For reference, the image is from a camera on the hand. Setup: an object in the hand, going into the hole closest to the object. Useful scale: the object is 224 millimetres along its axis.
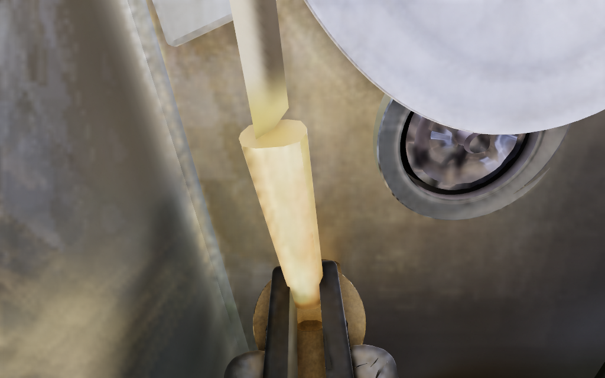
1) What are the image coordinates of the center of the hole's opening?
(308, 313)
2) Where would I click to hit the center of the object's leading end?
(308, 295)
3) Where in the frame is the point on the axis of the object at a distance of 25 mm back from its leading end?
(302, 261)
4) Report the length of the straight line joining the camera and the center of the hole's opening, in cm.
10.9 cm
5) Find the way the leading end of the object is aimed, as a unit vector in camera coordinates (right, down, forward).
[0.09, 0.73, 0.68]
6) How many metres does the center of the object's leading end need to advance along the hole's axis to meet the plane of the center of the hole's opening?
0.008 m
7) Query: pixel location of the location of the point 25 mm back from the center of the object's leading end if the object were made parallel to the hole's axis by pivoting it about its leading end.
(303, 262)
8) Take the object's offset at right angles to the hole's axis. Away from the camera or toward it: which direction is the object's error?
Away from the camera.
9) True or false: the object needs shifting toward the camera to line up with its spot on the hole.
True
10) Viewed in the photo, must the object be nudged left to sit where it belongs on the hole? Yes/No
Yes
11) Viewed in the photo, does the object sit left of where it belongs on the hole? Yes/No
No
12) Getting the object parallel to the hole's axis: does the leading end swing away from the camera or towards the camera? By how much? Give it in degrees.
1° away
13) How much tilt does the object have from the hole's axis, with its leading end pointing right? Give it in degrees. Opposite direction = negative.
1
